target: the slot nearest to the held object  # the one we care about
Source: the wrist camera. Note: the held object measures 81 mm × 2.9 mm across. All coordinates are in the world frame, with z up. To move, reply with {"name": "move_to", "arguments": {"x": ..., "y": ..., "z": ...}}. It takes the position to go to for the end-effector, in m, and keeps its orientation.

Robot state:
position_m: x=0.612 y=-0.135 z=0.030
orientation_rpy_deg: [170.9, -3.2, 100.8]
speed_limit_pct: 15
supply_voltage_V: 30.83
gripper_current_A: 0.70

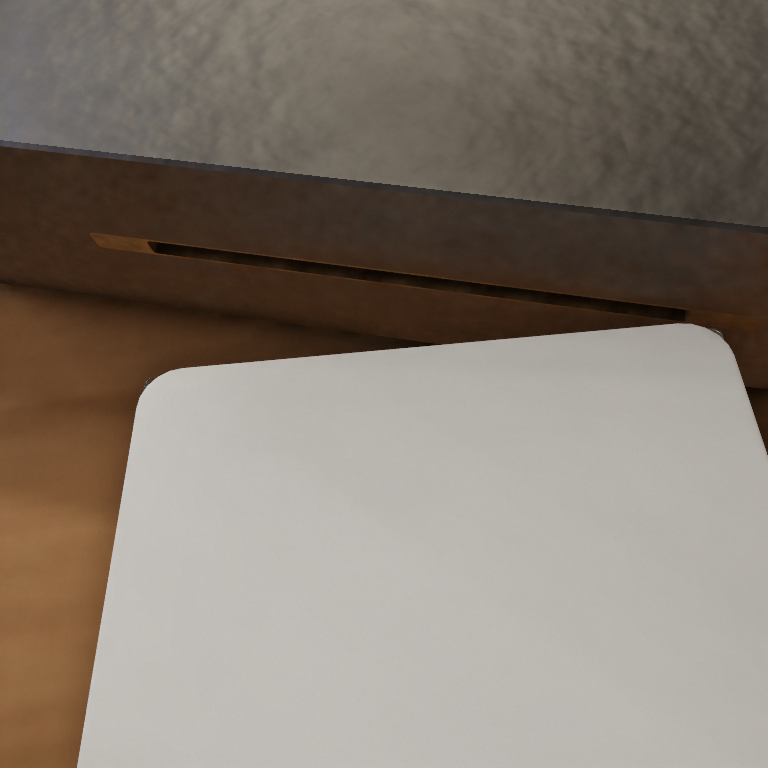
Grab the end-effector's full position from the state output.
x=0.612 y=-0.135 z=0.030
